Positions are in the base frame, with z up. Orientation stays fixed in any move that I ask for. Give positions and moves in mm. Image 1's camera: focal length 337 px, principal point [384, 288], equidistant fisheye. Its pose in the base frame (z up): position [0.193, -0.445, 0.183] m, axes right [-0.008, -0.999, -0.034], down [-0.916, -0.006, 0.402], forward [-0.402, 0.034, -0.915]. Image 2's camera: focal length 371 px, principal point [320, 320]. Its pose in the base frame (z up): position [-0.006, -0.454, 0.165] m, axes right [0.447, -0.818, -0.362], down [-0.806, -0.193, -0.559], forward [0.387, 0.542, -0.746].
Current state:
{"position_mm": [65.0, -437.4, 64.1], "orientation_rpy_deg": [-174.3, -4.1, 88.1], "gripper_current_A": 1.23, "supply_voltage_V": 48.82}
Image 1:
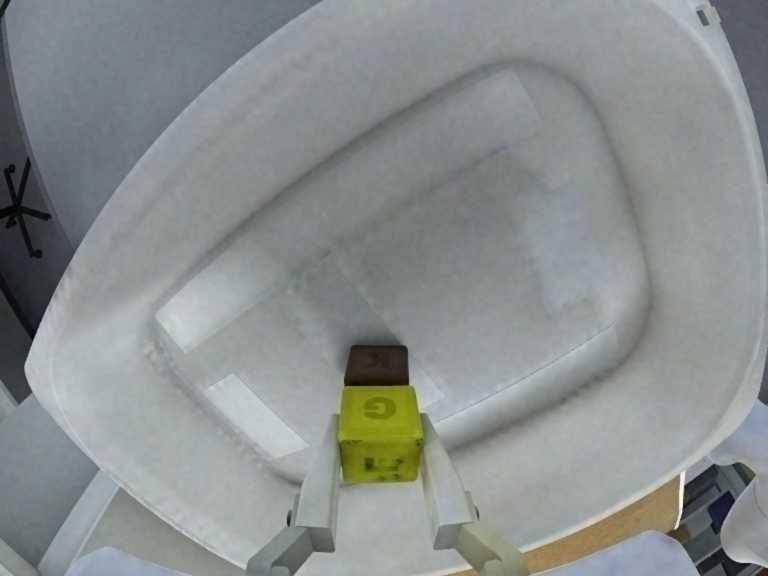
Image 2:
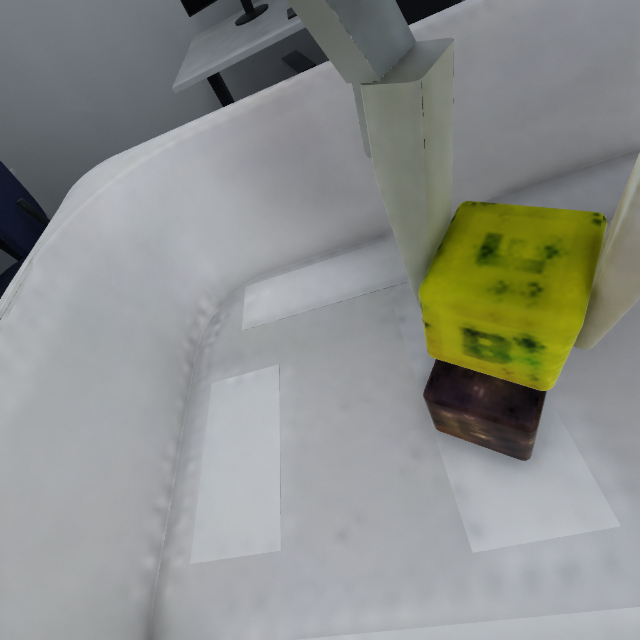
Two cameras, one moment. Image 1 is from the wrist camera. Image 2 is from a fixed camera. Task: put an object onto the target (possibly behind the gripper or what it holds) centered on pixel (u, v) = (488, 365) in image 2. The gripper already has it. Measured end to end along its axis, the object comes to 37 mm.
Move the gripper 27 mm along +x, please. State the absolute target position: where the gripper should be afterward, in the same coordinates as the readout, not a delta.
[92.0, -437.4, 64.1]
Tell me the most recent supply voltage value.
48.82 V
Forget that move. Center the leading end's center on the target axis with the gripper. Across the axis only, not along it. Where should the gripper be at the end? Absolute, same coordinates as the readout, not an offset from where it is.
[57.3, -435.6, 64.1]
